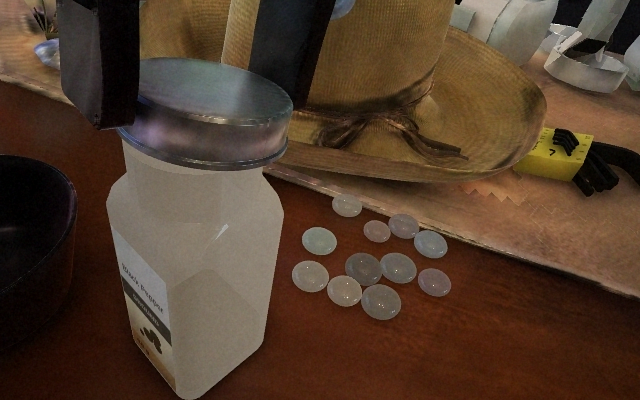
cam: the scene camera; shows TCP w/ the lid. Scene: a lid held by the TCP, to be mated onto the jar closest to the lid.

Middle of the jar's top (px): (196, 133)
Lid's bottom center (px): (205, 128)
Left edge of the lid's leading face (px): (112, 118)
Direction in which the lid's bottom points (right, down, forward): [-0.24, 0.83, 0.51]
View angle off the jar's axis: 59°
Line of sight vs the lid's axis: 66°
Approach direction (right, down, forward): [-0.15, 0.76, 0.63]
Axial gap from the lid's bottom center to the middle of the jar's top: 3.7 mm
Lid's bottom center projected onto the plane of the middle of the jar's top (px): (206, 141)
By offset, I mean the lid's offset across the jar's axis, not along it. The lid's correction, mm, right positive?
-2.4 mm
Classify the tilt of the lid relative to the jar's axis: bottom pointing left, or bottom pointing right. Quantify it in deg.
6° left
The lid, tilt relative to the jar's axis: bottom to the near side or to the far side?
Near side
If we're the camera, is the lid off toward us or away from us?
toward us
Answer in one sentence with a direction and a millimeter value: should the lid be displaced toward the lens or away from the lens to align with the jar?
It should be displaced 4.0 mm away from the lens.
